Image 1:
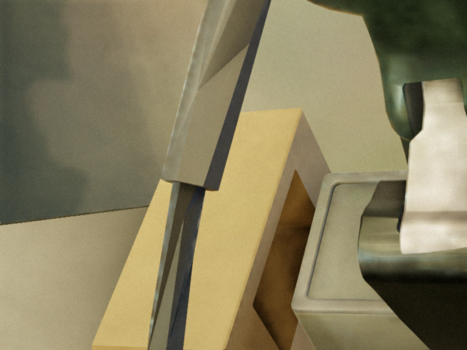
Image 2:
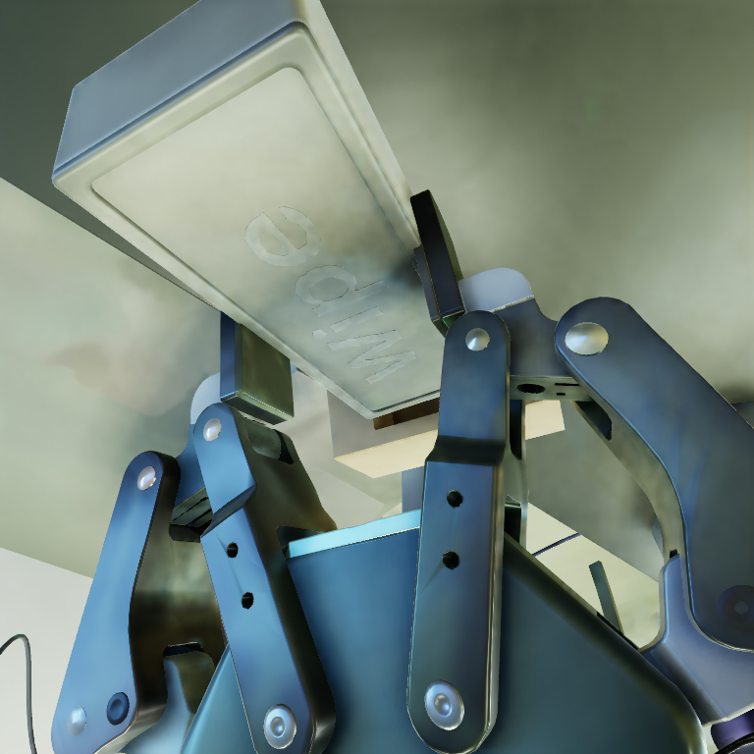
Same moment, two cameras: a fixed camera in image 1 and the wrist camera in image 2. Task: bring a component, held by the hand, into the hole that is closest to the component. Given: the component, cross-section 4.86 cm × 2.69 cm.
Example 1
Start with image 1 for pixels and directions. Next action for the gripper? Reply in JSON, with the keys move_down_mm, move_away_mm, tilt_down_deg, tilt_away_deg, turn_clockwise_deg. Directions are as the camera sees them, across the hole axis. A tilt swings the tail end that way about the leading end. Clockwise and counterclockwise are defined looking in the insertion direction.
{"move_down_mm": -0.3, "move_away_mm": -0.4, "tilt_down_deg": 0, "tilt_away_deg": -2, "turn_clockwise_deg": 2}
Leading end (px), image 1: x=321, y=264
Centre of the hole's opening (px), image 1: x=291, y=263
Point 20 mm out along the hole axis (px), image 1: x=354, y=263
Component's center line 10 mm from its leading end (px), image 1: x=353, y=264
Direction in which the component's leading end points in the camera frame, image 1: [-0.90, 0.04, 0.43]
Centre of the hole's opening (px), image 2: x=427, y=379
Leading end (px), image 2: x=420, y=369
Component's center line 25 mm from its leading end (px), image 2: x=396, y=339
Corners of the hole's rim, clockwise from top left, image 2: x=365, y=366, x=481, y=328, x=500, y=394, x=374, y=430
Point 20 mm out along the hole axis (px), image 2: x=411, y=359
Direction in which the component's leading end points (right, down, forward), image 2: [0.40, 0.38, 0.83]
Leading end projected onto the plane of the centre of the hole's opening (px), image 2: x=427, y=378
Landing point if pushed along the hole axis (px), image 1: x=291, y=264
